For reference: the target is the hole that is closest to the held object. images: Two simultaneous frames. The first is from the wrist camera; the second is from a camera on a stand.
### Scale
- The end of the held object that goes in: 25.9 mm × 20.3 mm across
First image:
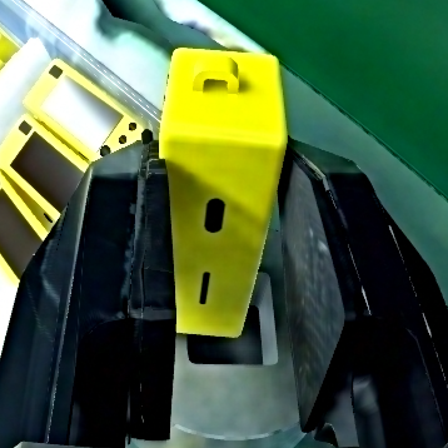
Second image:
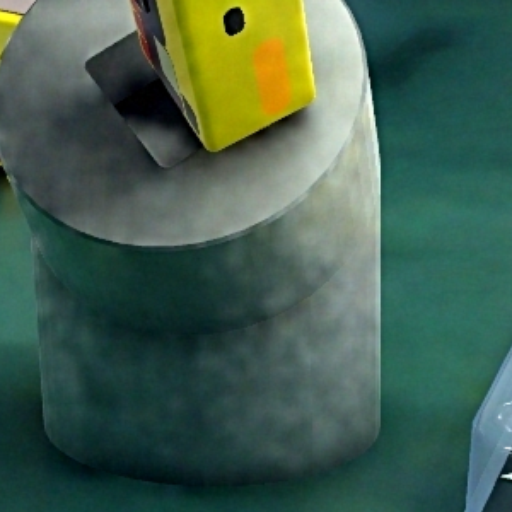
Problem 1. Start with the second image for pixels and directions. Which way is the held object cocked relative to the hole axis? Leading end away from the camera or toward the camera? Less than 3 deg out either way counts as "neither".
neither
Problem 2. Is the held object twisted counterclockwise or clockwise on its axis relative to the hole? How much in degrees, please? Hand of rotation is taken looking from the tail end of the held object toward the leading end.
5 deg clockwise
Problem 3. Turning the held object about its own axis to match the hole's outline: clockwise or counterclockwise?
counterclockwise
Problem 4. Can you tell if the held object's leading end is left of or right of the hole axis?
right
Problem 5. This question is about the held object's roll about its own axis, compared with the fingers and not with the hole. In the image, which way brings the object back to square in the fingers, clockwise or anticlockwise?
anticlockwise
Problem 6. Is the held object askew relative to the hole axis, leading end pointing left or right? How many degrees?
1 deg left
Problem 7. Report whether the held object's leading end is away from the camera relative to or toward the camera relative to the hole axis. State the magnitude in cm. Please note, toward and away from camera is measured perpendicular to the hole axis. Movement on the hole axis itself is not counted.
0.26 cm toward
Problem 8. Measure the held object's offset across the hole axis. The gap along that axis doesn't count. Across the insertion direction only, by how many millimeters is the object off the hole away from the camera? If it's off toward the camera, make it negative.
-2.6 mm
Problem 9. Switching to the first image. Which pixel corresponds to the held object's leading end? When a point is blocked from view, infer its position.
(201, 292)
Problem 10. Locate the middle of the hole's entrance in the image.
(231, 315)
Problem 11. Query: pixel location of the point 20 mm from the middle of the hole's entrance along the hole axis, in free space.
(244, 266)
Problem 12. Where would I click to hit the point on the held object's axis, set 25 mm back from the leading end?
(210, 225)
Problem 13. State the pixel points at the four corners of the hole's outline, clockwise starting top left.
(187, 269), (269, 272), (278, 364), (186, 363)
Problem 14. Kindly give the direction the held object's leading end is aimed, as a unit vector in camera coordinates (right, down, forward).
[0.03, 0.75, 0.66]
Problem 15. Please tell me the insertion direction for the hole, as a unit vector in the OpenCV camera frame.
[0.00, 0.75, 0.66]
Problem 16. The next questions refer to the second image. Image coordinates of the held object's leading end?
(228, 77)
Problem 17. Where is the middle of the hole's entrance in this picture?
(175, 83)
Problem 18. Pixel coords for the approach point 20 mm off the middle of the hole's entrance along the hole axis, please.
(155, 12)
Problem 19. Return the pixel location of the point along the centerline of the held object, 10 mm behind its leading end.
(221, 41)
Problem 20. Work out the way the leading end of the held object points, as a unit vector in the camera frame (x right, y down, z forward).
[0.15, 0.48, 0.87]
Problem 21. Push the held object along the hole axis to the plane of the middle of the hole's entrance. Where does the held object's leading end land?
(229, 82)
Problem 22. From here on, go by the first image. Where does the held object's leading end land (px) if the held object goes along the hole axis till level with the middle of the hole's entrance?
(200, 295)
